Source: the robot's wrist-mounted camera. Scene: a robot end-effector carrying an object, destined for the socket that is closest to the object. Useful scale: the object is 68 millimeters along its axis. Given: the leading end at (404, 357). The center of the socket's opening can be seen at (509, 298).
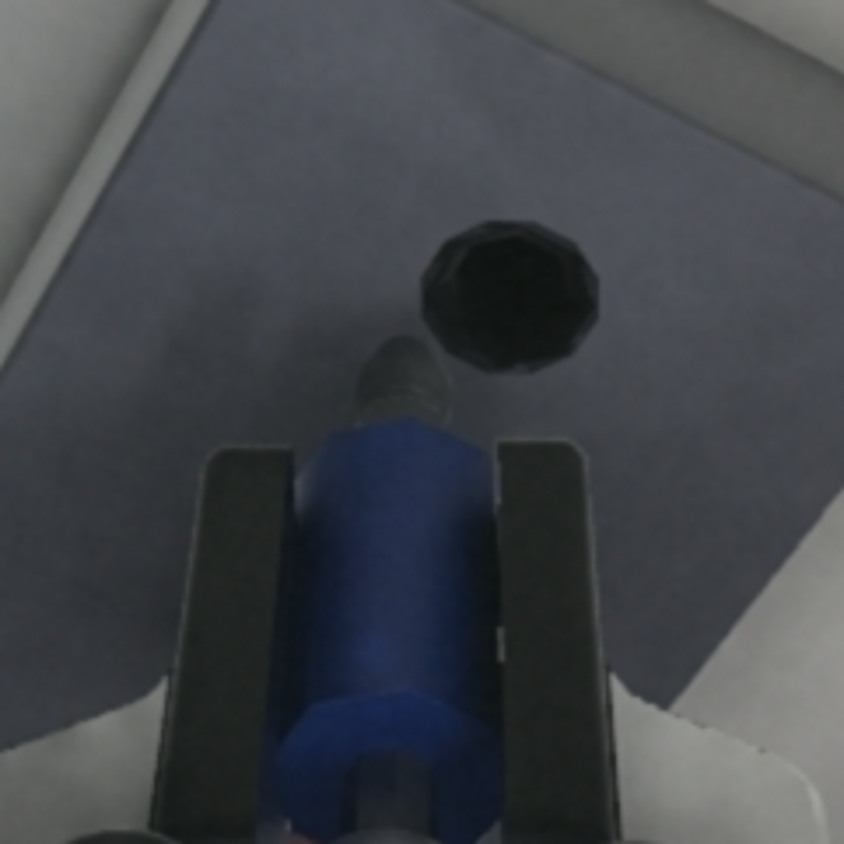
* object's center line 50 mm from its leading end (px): (389, 829)
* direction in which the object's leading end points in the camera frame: [0.08, -0.50, 0.86]
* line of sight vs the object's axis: 37.6 deg
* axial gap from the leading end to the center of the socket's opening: 8 mm
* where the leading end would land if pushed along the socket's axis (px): (407, 310)
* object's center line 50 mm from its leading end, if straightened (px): (375, 774)

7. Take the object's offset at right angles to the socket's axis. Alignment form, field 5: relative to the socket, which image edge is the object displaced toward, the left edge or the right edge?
Left edge

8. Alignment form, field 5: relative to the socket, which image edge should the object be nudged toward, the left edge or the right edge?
Right edge

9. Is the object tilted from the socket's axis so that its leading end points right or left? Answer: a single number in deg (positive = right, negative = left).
-1.1

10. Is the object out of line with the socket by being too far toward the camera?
No

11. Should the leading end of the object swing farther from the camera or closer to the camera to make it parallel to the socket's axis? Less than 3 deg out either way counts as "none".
farther

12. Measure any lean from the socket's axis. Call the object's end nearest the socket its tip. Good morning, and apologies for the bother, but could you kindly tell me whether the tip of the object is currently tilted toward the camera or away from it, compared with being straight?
Toward
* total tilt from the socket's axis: 5.6 deg
